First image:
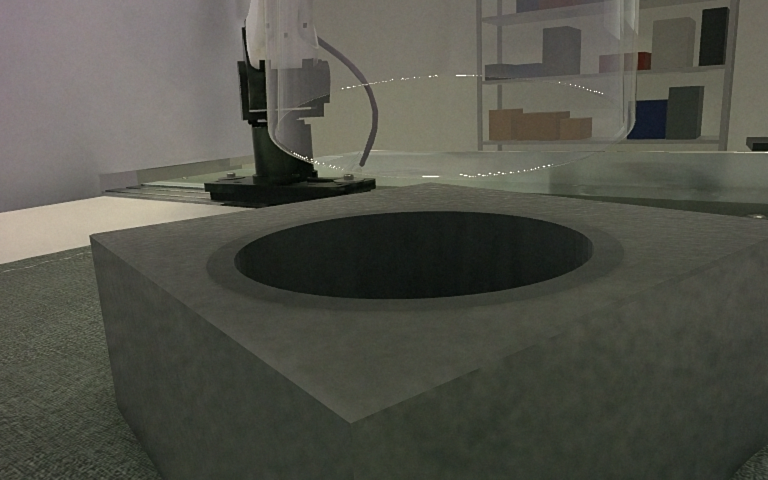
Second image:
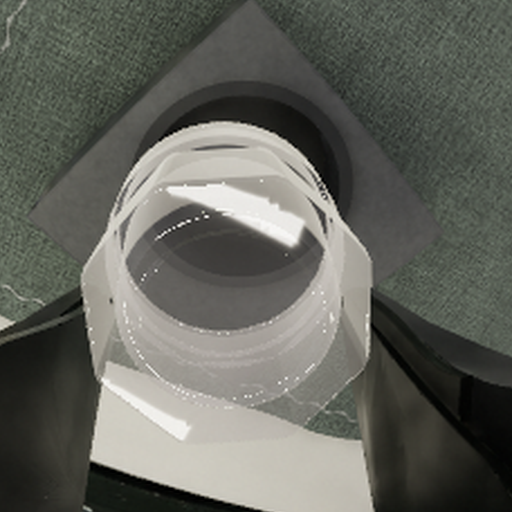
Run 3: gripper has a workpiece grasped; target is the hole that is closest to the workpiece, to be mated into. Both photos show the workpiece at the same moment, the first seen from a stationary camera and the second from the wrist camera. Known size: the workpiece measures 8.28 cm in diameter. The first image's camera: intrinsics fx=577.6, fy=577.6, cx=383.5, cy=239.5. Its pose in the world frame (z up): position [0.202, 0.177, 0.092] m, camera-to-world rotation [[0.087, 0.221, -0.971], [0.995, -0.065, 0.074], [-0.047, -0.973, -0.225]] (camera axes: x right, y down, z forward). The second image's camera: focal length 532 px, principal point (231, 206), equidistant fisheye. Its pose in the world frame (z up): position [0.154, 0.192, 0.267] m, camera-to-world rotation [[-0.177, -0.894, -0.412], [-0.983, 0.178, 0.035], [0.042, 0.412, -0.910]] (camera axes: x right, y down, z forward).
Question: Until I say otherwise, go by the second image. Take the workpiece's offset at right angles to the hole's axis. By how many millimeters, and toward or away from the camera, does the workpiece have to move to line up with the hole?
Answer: 2.8 mm toward the camera.

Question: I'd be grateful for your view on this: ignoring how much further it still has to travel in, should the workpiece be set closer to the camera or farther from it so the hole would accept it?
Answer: closer

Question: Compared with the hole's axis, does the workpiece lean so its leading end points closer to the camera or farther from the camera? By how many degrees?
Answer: Farther, 15 degrees

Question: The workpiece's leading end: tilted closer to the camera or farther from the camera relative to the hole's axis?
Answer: Farther
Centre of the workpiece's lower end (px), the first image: (445, 114)
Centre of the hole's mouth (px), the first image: (411, 242)
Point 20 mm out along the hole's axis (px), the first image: (408, 160)
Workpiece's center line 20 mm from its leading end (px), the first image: (445, 25)
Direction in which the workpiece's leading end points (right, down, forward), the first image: [0.05, 0.88, 0.46]
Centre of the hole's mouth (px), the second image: (242, 192)
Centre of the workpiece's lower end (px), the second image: (223, 233)
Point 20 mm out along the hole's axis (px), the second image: (245, 212)
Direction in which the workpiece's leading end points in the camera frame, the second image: [-0.03, -0.17, 0.99]
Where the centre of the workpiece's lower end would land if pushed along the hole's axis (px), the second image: (221, 201)
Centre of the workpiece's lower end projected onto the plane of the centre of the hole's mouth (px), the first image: (448, 238)
